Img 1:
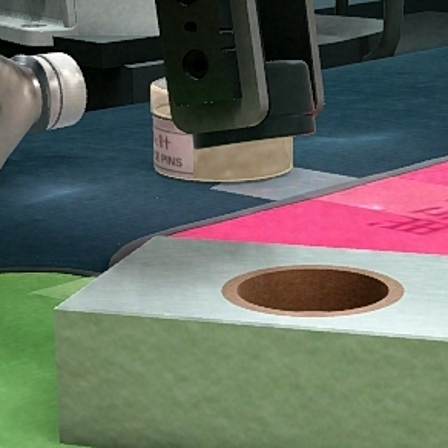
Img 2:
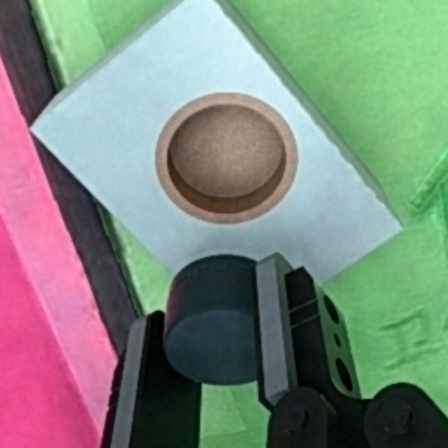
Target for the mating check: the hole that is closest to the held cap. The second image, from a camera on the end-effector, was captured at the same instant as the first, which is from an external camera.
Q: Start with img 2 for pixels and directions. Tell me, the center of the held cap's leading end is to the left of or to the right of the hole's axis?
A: left
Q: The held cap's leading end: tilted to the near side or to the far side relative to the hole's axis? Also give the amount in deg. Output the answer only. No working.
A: near side, 14°
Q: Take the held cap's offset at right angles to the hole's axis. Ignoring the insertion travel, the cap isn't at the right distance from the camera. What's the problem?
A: It's too far from the camera.
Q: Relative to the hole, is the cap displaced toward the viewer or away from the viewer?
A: Away from the viewer
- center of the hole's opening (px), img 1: (312, 289)
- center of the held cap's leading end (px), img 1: (255, 142)
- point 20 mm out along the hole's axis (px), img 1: (312, 204)
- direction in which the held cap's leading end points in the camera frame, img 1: [0.12, 0.99, 0.08]
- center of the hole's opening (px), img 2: (226, 160)
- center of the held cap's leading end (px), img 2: (225, 292)
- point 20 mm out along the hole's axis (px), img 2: (227, 191)
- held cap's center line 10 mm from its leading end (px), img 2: (225, 325)
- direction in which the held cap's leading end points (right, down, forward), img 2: [0.01, -0.51, 0.86]
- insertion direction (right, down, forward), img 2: [-0.01, -0.29, 0.96]
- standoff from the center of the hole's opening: 30 mm
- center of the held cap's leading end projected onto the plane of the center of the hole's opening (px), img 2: (225, 231)
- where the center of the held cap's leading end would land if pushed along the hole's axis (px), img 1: (256, 266)
